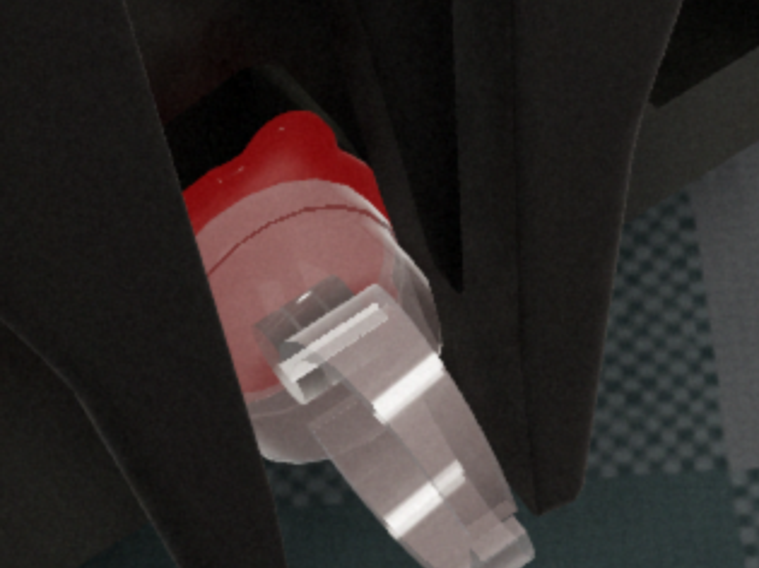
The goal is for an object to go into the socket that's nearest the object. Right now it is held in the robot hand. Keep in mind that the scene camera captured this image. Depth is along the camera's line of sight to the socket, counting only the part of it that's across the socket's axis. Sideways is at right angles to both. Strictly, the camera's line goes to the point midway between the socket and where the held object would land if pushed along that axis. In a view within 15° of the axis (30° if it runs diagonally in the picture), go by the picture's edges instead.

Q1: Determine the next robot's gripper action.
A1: Tilt the object's tail end 2° toward the top of the picture and 10° toward the viewer, pivoting on its leading end. Then slide it straight in.
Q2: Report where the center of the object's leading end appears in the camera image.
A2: (244, 264)
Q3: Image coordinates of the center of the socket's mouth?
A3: (227, 242)
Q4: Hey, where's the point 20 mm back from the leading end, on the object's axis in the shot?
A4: (396, 429)
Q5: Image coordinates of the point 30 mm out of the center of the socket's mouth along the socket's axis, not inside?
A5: (429, 437)
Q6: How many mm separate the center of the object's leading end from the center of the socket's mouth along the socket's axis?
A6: 3.3 mm
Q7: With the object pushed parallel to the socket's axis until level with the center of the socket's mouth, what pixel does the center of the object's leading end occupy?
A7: (224, 244)
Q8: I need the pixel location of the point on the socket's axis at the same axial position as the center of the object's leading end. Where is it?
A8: (248, 262)
